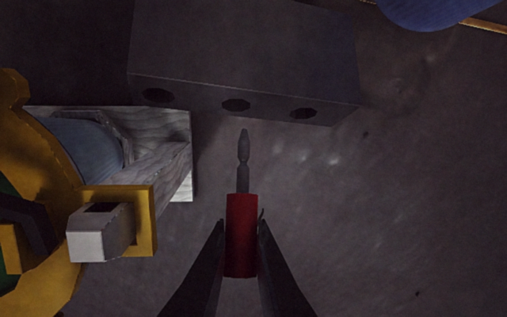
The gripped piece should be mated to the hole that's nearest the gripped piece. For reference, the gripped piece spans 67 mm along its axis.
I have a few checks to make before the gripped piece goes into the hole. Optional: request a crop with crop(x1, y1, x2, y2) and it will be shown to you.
crop(140, 30, 350, 240)
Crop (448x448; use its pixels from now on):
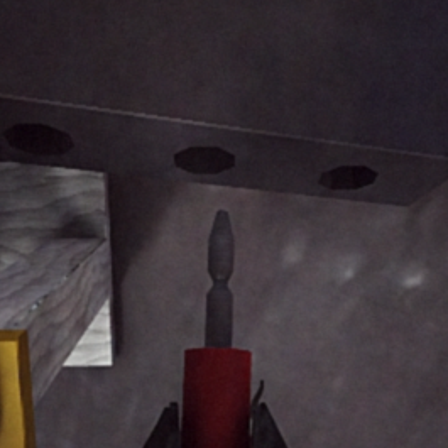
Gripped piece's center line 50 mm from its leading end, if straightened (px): (223, 437)
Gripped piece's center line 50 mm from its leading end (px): (215, 437)
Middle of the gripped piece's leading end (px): (222, 211)
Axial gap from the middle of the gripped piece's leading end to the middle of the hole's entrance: 18 mm
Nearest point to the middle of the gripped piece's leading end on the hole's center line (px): (204, 226)

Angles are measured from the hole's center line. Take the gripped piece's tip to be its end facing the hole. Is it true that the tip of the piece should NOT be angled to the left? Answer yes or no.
no
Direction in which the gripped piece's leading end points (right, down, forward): [0.02, -0.97, 0.26]
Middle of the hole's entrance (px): (204, 160)

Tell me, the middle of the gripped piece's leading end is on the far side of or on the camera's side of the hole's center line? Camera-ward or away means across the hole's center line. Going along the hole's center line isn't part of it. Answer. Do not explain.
Camera's side

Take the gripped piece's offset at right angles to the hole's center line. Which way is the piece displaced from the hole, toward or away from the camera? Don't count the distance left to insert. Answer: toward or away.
toward
